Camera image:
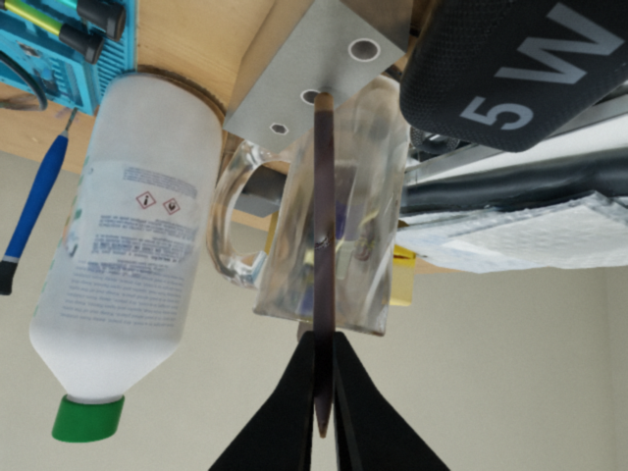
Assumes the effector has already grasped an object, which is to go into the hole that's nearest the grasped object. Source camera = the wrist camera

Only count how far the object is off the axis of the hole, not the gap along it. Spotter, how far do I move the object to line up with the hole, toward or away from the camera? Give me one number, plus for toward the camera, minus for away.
-5.9 mm

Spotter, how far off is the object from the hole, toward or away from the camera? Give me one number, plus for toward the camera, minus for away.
+5.9 mm

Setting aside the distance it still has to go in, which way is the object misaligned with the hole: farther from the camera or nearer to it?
Nearer

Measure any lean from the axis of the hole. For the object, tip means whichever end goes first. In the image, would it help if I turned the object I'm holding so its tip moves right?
Yes

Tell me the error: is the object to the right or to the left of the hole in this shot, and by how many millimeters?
To the right, 4.3 millimeters
